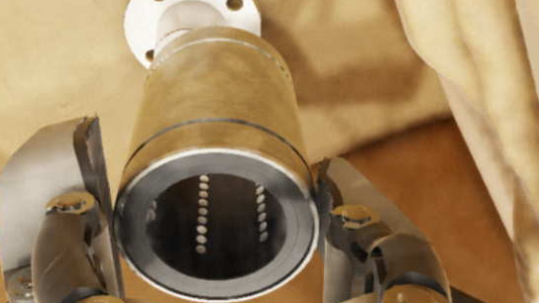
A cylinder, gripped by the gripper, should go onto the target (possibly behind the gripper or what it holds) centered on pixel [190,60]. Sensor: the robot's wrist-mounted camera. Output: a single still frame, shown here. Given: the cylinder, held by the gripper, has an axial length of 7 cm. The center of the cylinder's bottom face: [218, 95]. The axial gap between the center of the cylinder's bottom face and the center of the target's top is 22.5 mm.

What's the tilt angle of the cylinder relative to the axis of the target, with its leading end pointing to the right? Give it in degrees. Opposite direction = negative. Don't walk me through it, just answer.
+1
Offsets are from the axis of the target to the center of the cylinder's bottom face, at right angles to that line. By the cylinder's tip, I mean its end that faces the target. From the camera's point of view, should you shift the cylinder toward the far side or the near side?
The far side
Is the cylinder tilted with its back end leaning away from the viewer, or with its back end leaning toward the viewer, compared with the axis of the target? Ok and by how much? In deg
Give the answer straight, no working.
Toward, 11°
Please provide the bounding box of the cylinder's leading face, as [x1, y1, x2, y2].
[144, 25, 292, 155]
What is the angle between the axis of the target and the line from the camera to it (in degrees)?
36°
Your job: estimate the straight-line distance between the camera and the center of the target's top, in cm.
22.1 cm
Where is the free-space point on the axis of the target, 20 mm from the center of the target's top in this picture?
[188, 94]
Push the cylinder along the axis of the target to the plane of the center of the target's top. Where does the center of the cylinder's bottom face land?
[218, 56]
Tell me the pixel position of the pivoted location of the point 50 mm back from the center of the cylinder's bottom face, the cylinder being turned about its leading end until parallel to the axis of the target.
[217, 207]
